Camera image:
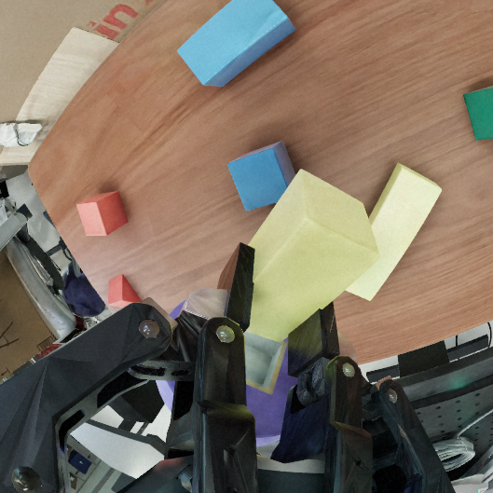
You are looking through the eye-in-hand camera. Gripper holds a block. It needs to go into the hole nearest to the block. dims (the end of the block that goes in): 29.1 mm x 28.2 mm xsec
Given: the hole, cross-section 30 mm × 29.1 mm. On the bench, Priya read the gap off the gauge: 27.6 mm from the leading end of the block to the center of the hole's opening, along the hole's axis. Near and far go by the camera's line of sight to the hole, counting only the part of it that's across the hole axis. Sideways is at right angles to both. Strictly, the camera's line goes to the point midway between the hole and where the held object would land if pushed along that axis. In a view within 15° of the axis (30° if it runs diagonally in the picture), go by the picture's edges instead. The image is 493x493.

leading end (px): (254, 305)
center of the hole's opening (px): (249, 353)
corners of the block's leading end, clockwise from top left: (230, 269), (283, 290), (280, 343), (218, 322)
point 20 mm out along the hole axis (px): (264, 330)
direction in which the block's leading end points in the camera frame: [-0.44, 0.69, 0.58]
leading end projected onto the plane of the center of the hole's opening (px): (235, 340)
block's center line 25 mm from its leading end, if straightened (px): (276, 264)

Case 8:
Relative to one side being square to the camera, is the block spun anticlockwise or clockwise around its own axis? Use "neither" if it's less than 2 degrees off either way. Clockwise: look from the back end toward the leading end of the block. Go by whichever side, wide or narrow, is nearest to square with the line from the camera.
anticlockwise

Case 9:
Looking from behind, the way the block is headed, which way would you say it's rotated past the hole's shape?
Counterclockwise.

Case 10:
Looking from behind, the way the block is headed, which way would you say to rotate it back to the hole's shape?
Clockwise.

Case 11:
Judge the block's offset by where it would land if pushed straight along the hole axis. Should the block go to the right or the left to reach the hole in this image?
The right

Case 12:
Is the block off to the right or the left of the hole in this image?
The left

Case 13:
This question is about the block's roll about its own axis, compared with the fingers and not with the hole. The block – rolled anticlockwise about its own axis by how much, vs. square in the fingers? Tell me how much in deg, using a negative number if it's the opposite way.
1

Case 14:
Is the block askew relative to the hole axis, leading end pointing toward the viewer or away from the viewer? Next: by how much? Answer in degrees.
6 degrees away

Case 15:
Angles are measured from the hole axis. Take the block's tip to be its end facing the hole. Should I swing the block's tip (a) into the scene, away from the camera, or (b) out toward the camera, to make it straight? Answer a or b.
b

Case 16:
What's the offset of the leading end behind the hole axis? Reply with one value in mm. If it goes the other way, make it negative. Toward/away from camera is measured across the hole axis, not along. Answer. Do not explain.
2.6
